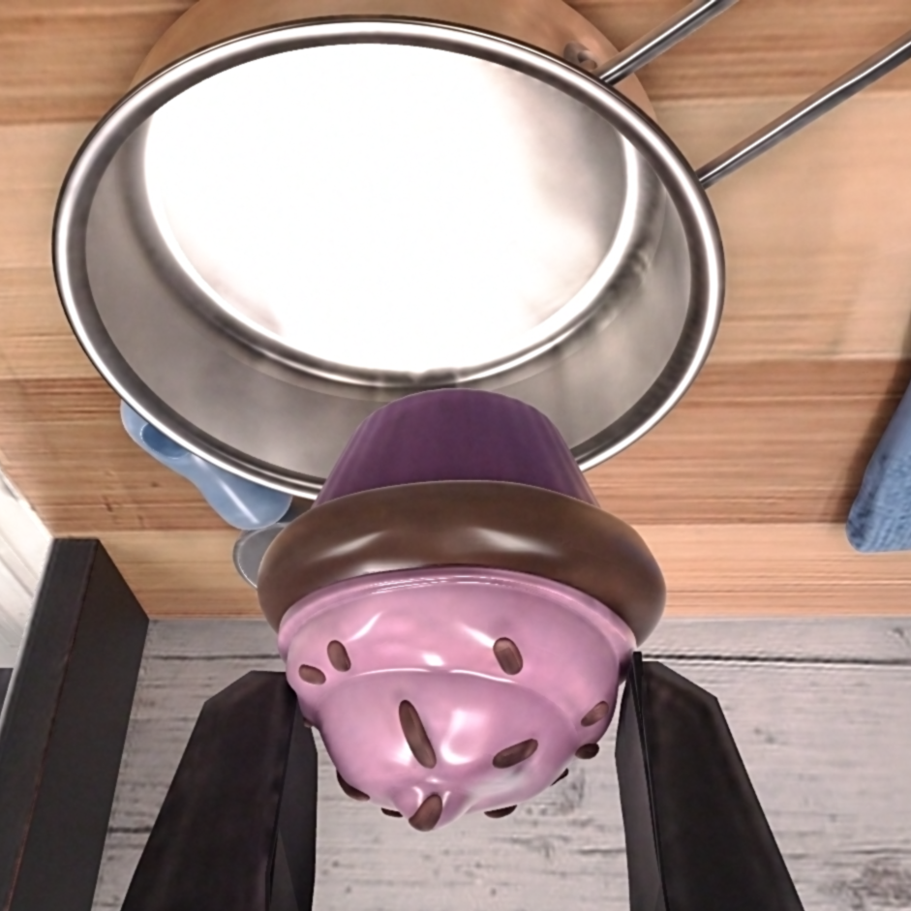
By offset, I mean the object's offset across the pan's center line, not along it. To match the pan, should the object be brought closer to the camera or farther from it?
Closer

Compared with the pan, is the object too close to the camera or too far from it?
Too far

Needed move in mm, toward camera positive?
5 mm

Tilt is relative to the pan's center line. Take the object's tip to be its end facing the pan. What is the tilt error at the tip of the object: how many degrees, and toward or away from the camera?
3° toward the camera

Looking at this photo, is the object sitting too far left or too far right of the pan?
It's sitting too far right.

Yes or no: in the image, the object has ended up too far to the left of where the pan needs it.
No

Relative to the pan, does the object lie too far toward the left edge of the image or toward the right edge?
It lies too far toward the right edge.
